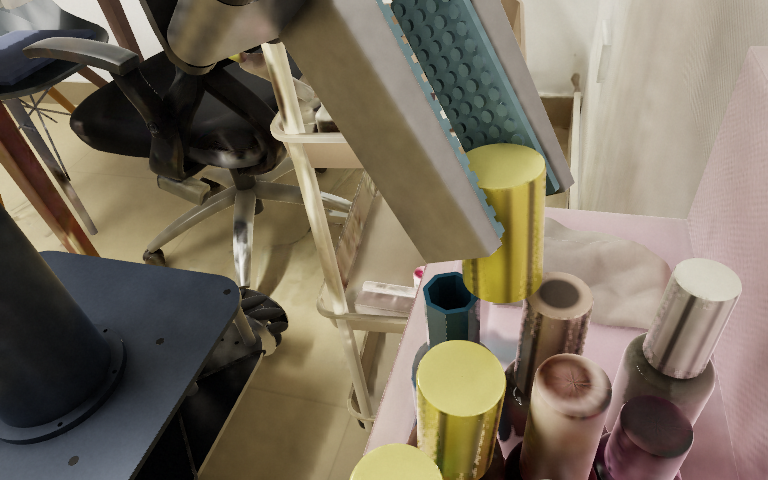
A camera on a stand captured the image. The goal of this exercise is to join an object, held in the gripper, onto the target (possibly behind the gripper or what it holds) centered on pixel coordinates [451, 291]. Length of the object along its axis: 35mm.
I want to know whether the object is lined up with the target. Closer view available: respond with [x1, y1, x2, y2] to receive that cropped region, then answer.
[360, 140, 620, 400]
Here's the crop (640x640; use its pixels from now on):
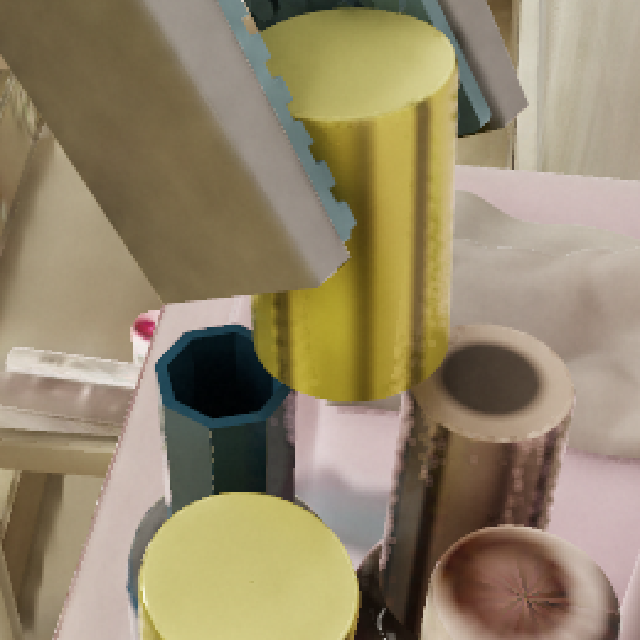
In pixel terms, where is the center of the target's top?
[224, 373]
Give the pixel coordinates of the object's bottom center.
[349, 336]
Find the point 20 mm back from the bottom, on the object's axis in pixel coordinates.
[345, 189]
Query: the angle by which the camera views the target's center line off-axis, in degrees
42
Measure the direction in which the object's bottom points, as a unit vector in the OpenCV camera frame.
[0.16, 0.78, 0.61]
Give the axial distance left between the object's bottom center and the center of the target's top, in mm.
5.8
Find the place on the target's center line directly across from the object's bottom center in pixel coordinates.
[222, 338]
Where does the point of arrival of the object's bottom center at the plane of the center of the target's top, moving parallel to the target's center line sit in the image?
[347, 371]
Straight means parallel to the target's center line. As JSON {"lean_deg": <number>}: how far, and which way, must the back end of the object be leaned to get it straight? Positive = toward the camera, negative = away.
{"lean_deg": 4}
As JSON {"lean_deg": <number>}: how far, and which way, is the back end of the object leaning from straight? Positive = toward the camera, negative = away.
{"lean_deg": -4}
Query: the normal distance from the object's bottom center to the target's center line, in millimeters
13.8
